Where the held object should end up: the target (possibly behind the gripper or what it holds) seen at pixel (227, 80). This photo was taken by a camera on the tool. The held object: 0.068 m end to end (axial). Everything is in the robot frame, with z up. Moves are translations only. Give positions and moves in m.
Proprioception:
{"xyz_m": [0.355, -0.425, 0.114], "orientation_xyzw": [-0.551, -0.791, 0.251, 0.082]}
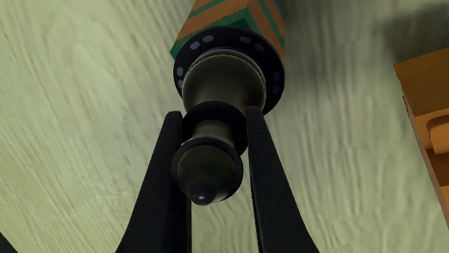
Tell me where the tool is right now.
[0.355, -0.425, 0.114]
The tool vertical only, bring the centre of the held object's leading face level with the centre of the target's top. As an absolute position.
[0.355, -0.425, 0.107]
